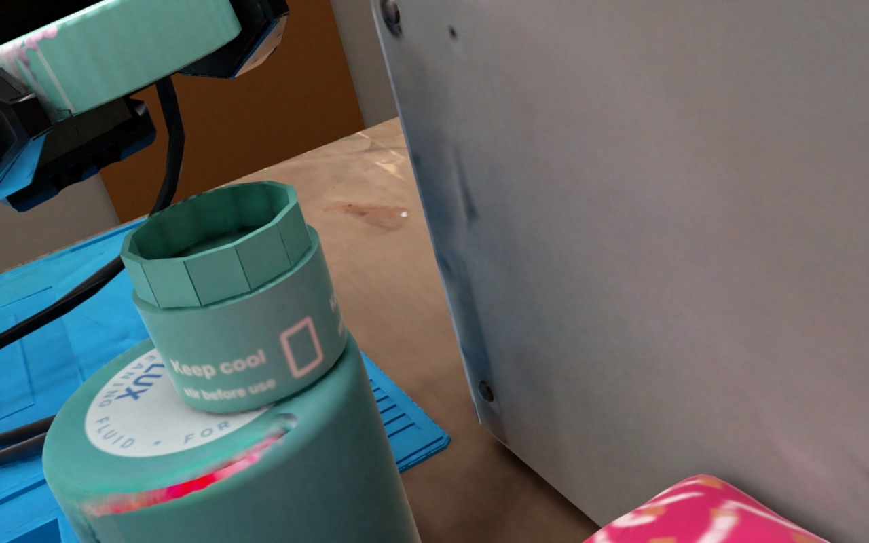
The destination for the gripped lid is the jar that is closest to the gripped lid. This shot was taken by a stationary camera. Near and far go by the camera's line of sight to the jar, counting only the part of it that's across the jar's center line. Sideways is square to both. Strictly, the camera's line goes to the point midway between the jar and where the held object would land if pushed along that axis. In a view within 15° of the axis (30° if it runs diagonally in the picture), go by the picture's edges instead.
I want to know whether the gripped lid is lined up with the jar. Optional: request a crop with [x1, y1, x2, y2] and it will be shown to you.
[0, 0, 440, 440]
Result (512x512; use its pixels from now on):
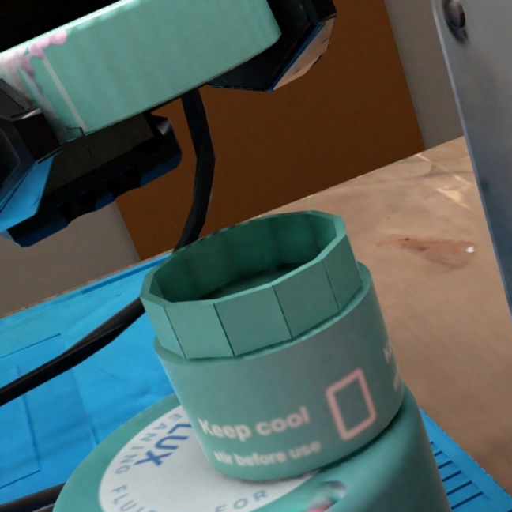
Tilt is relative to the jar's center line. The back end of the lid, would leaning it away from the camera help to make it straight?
No
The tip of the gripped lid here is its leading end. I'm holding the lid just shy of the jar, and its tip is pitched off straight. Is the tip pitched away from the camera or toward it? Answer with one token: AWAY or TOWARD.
TOWARD
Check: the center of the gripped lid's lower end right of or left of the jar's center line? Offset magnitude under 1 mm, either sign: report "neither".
left
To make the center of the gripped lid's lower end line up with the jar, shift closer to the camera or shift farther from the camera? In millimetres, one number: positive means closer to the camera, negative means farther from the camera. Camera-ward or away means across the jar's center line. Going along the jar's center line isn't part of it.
-0.6
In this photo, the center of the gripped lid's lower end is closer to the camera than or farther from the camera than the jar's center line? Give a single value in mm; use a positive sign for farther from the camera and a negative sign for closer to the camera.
-0.6
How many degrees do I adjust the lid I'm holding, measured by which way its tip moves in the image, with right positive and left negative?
-7°
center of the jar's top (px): (244, 255)
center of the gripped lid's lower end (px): (157, 90)
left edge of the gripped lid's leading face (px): (27, 148)
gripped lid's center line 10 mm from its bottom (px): (120, 21)
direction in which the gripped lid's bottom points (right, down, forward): [0.36, 0.84, 0.40]
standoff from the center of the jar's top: 27.1 mm
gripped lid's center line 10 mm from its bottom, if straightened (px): (129, 18)
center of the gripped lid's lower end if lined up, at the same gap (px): (178, 82)
